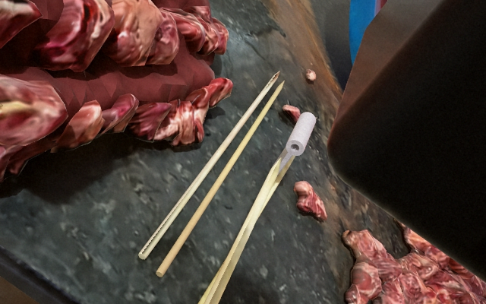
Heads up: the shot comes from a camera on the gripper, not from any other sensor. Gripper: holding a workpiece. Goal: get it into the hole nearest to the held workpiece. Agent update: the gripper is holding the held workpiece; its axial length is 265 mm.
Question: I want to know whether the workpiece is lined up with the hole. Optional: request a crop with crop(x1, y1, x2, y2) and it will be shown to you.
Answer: crop(230, 100, 330, 200)
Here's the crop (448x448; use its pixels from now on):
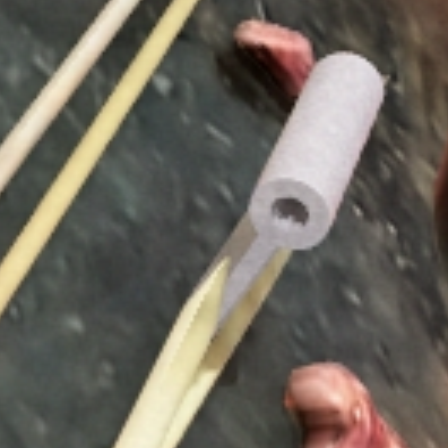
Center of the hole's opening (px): (289, 214)
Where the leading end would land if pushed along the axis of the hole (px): (260, 188)
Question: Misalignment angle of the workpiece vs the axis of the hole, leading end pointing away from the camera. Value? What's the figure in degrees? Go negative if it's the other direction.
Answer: +4
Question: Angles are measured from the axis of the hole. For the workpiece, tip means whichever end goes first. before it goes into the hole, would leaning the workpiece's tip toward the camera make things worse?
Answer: no
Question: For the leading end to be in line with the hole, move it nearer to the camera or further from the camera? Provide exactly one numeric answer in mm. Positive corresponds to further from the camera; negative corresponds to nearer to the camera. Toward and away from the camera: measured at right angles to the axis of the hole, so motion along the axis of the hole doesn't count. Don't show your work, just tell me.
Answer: +1.9
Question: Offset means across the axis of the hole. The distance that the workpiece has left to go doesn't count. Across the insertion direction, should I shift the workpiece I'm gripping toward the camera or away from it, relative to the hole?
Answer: I should shift it away from the camera.
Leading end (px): (227, 258)
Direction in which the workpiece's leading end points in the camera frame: [0.30, -0.47, 0.83]
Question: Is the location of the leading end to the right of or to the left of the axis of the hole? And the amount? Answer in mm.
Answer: Left, 5.1 mm
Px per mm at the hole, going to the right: 7.3
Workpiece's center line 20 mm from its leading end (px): (190, 336)
